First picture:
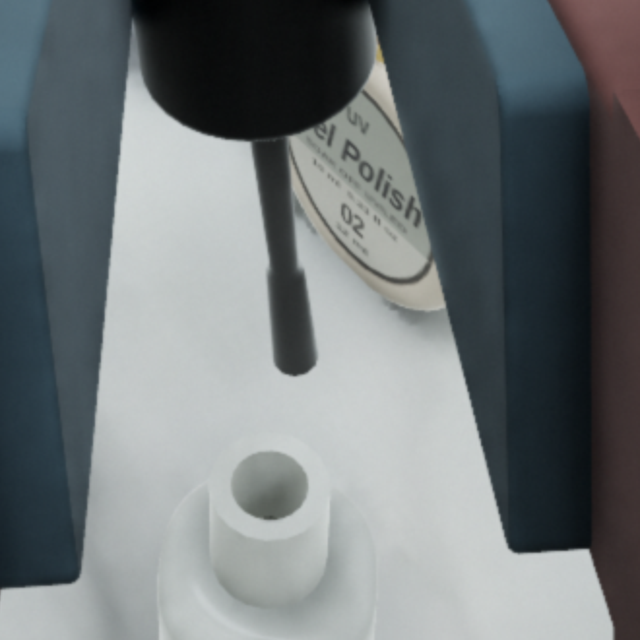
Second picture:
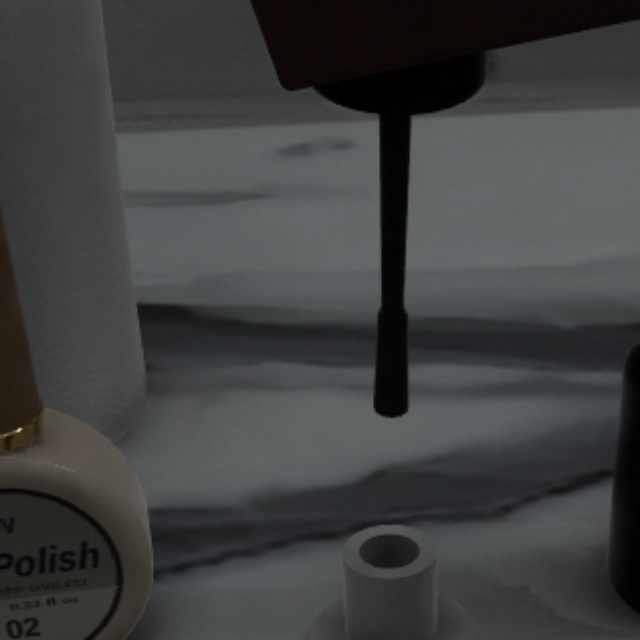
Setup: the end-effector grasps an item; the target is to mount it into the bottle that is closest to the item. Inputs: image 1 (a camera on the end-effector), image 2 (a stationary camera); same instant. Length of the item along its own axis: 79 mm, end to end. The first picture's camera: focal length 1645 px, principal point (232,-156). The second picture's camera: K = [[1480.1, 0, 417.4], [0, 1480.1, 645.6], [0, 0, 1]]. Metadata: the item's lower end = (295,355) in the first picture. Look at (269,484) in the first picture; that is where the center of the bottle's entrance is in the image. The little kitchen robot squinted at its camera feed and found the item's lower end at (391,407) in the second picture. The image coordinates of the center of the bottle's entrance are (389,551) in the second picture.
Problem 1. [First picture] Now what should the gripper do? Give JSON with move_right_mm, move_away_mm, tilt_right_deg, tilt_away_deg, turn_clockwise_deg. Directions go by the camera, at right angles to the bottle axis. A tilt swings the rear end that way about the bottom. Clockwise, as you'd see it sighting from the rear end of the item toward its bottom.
{"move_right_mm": -2.0, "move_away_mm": -0.4, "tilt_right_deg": 5, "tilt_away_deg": 5, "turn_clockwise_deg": 0}
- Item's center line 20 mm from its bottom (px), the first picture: (277,209)
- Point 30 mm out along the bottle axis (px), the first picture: (273,264)
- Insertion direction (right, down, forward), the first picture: [0.00, 0.82, 0.57]
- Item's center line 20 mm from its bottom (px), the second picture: (393,245)
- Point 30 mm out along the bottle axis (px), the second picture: (383,315)
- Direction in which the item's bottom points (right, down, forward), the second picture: [-0.02, 0.71, 0.71]
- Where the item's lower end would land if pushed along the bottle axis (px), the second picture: (393,541)
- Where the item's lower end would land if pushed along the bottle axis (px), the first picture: (291,481)
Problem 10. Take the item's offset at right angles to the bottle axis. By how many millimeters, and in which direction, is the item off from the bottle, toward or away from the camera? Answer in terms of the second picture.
2.0 mm away from the camera
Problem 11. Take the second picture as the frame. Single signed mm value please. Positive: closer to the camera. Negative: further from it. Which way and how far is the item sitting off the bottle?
-2.0
